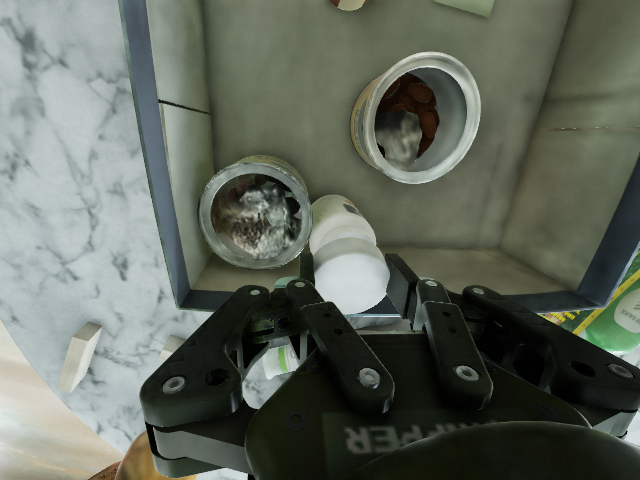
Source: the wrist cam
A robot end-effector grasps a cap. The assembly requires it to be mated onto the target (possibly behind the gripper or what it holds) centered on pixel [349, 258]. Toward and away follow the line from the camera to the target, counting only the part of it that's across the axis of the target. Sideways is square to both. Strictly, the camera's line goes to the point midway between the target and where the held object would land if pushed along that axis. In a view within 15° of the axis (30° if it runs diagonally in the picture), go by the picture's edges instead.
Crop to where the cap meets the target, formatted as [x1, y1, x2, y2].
[290, 190, 420, 320]
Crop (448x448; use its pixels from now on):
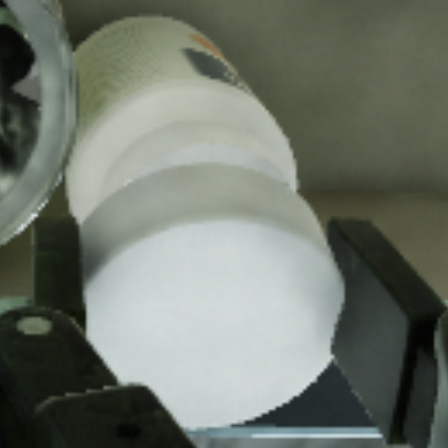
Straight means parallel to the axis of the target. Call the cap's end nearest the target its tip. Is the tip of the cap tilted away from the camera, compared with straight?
No
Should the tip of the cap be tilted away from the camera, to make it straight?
Yes
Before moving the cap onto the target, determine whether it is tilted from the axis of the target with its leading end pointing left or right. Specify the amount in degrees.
Right, 5.9°
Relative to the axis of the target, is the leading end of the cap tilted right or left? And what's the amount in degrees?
Right, 5.9°
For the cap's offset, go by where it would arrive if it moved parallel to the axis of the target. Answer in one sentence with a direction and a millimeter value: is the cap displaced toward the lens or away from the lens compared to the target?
It is displaced 6.8 mm toward the lens.
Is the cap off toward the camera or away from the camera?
toward the camera
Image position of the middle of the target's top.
[203, 236]
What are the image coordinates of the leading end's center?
[194, 273]
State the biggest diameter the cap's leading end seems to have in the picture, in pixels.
264 px
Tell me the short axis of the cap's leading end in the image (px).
204 px
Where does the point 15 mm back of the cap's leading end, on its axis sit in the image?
[207, 330]
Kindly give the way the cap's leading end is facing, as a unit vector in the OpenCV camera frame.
[-0.06, -0.54, 0.84]
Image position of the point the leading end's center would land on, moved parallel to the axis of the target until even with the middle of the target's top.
[172, 217]
